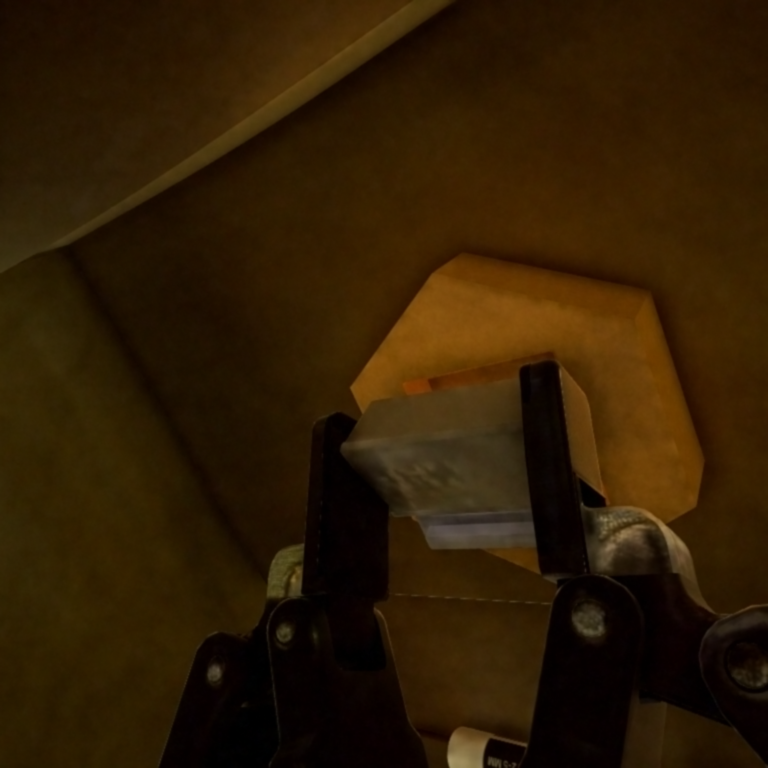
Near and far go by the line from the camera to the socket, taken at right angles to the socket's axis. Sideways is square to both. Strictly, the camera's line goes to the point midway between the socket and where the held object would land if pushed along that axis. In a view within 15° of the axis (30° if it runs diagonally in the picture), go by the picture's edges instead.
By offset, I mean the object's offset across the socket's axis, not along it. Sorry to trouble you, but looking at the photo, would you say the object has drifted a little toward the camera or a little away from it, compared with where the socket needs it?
toward
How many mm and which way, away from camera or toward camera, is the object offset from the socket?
5 mm toward the camera.
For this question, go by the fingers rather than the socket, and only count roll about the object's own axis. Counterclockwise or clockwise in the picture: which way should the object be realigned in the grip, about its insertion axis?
counterclockwise
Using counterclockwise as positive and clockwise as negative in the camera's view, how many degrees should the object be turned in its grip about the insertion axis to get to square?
+6°
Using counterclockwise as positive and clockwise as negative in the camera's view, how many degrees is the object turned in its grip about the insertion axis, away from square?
-6°
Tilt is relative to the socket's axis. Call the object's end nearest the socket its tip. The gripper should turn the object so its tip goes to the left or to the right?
So the tip goes to the right.
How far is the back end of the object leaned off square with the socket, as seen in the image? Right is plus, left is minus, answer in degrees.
11°
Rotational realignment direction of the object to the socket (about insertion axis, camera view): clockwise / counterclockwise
counterclockwise
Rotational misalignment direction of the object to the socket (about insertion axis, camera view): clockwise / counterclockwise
clockwise
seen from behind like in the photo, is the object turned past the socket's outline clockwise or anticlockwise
clockwise
